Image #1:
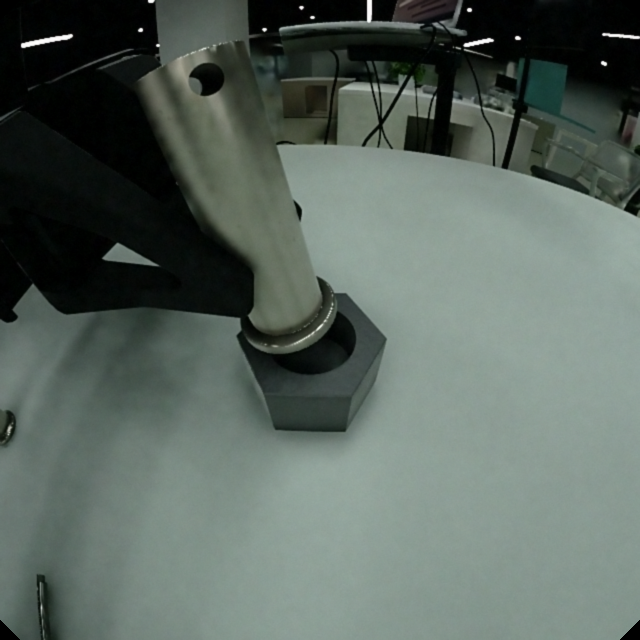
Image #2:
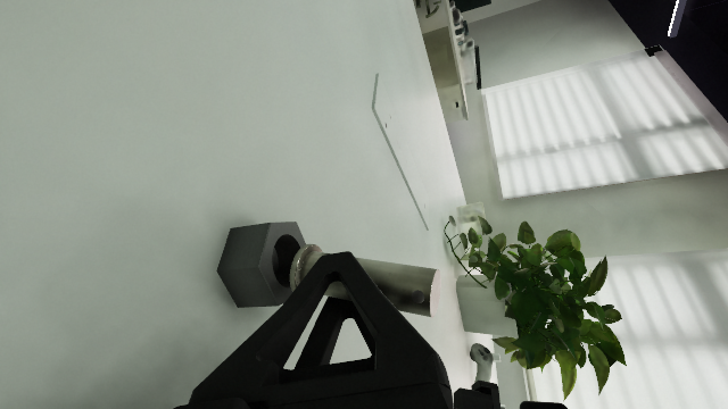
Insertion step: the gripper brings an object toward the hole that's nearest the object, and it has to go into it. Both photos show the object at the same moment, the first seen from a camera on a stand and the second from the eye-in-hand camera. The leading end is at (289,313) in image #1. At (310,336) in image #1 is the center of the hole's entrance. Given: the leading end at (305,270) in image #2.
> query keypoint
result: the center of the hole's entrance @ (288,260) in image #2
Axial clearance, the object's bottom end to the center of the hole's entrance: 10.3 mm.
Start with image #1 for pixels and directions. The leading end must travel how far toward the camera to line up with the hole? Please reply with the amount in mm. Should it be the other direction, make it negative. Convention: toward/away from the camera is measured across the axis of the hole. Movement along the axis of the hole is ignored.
-0.4
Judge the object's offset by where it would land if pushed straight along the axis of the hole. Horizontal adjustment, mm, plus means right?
5.6 mm
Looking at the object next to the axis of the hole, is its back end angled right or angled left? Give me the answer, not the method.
Left
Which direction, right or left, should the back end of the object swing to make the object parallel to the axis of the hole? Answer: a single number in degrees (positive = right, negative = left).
12
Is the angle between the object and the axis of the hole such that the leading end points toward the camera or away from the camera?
Away
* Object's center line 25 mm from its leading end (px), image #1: (256,238)
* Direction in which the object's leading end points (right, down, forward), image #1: [0.21, 0.63, 0.75]
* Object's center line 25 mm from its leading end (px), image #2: (351,278)
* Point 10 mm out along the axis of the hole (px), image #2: (305,259)
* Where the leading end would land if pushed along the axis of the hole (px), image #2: (287,271)
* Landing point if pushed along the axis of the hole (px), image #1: (291,338)
